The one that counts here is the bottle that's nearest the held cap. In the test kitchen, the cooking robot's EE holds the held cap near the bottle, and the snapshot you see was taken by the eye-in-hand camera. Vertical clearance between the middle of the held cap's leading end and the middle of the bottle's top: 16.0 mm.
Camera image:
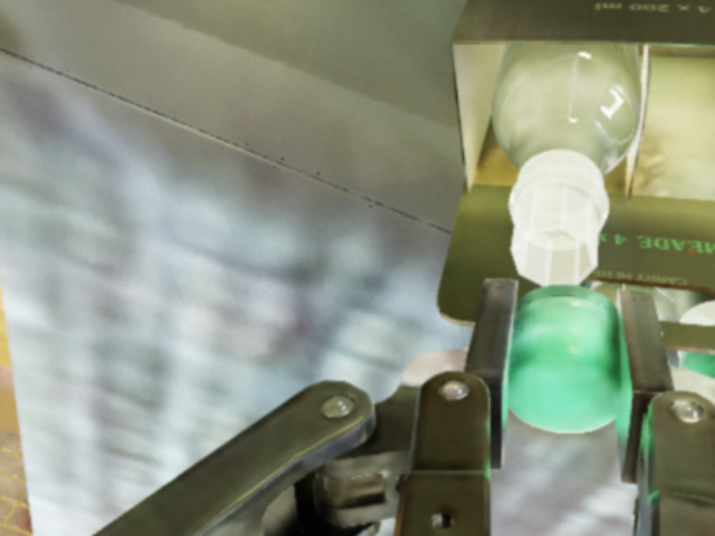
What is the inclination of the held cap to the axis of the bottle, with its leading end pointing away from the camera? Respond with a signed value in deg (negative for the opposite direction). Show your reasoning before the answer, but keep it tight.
If it were straight, the held cap would be seen about 48° from end-on
It's seen about 47° from end-on
Its tail end leans 48 - 47 = 1° towards the camera, so its leading end points away from the camera
So: 1
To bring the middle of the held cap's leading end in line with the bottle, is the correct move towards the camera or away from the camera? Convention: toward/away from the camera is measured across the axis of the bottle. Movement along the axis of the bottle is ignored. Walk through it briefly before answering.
Leading end at [565, 324], bottle at [554, 258]
Gap along the axis ≈ 16.0 mm
Pushed straight on, it lands at [568, 274]
Its miss has a component of 15.8 px away from the camera
Scale that way ≈ 2.99 px/mm
Offset = 15.8 / 2.99 = 5.3 mm
So: Towards
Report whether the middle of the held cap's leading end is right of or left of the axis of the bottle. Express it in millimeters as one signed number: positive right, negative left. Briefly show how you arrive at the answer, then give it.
Leading end at [565, 324], bottle at [554, 258]
Gap along the axis ≈ 16.0 mm
Pushed straight on, it lands at [568, 274]
Its miss has a component of 15.0 px right
Scale that way ≈ 4.16 px/mm
Offset = 15.0 / 4.16 = 3.6 mm
So: 3.6
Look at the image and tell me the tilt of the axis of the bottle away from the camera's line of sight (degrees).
43°
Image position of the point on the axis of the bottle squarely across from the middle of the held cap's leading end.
[550, 306]
